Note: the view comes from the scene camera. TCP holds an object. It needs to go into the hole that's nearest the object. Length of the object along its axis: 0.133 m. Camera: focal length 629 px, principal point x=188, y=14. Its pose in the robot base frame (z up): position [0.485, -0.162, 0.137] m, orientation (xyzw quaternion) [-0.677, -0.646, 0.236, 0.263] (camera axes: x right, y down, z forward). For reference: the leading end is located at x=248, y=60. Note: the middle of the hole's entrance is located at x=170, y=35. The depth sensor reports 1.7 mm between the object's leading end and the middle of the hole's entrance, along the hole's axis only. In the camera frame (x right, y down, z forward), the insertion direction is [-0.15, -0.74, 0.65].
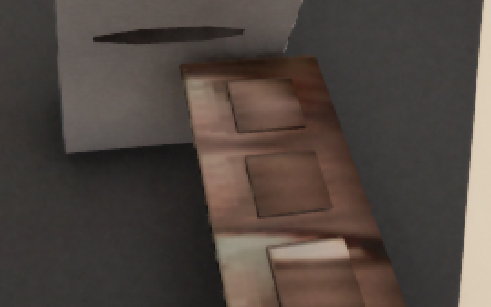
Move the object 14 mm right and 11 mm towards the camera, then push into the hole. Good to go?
Not yet. That move goes the wrong way. Move the object 14 mm left and 11 mm towards the camera. Then push it straight in.

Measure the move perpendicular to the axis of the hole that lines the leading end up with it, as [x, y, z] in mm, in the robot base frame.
[1.6, -15.5, 8.5]

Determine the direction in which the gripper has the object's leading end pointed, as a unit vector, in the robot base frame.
[-0.99, -0.11, 0.02]

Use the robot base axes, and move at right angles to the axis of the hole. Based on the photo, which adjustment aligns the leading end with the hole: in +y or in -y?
-y

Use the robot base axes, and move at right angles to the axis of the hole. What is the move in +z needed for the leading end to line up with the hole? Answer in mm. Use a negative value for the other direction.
8
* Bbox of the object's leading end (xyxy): [179, 54, 315, 67]
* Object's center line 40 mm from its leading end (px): x=304, y=261
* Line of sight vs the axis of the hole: 51°
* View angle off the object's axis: 56°
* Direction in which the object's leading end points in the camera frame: [-0.16, -0.76, 0.63]
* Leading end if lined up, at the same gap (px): x=171, y=42
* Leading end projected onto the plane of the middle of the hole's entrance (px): x=246, y=53
